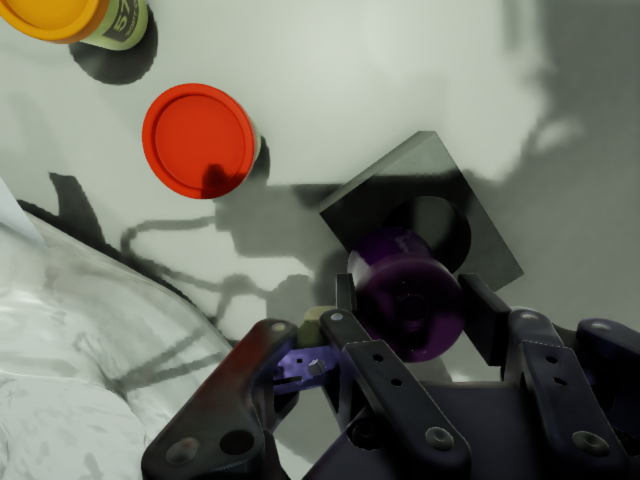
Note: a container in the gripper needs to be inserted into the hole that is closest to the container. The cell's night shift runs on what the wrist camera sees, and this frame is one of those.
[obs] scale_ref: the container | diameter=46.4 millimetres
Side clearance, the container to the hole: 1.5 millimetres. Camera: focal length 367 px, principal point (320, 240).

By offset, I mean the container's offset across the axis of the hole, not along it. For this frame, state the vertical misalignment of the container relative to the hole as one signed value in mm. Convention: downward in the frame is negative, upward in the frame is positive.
-14.2 mm
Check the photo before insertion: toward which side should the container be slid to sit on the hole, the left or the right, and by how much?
The right, 17.5 mm
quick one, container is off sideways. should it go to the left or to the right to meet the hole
to the right
